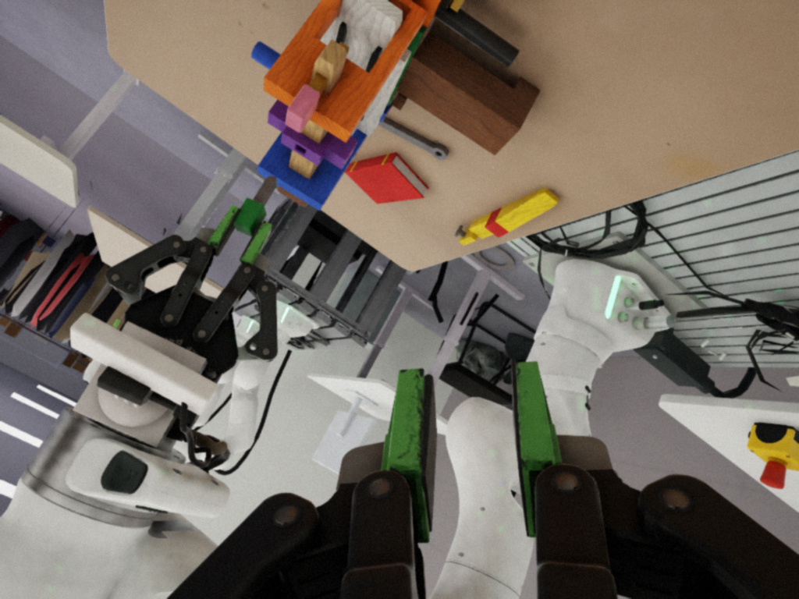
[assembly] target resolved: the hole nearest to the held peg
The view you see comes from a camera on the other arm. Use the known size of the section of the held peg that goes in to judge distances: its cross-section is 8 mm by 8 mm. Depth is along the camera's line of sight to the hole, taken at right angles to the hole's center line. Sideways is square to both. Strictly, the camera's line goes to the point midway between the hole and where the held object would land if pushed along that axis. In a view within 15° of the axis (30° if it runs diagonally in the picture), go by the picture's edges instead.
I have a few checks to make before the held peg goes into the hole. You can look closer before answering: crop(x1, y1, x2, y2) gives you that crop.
crop(230, 130, 340, 240)
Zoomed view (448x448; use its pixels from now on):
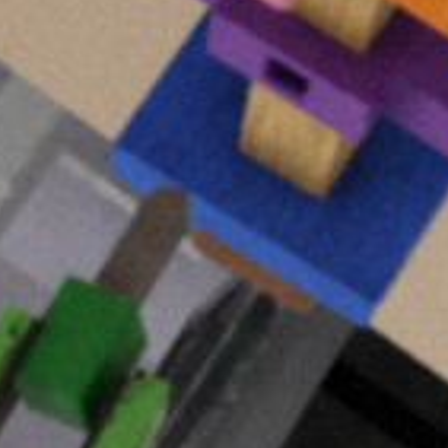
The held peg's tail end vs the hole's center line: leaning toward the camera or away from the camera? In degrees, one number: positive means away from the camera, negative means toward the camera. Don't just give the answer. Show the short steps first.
Leading end at (178,194)
50 mm back along its center line: (55,396)
If it were straight, that would be at (42,394)
The difference has a component of 4.6 px toward the camera
At about 1.43 px/mm, that's 4.6 / 1.43 = 3.2 mm
Its tail end leans asin(3.2 / 50) = 4° that way, so its leading end points away from the camera
=> -4
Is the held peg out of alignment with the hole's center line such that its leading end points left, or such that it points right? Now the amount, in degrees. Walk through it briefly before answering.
Leading end at (178,194)
50 mm back along its center line: (55,396)
If it were straight, that would be at (42,394)
The difference has a component of 12.0 px right
At about 5.46 px/mm, that's 12.0 / 5.46 = 2.2 mm
Its tail end leans asin(2.2 / 50) = 3° that way, so its leading end points left
=> Left, 3 degrees
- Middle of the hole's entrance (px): (286,79)
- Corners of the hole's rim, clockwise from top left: (268,56), (309,81), (304,102), (264,77)
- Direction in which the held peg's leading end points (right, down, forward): [0.39, -0.85, 0.35]
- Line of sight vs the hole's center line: 65 degrees
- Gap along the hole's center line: 32.4 mm
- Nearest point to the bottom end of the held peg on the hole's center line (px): (203,202)
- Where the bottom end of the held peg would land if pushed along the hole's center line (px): (261,71)
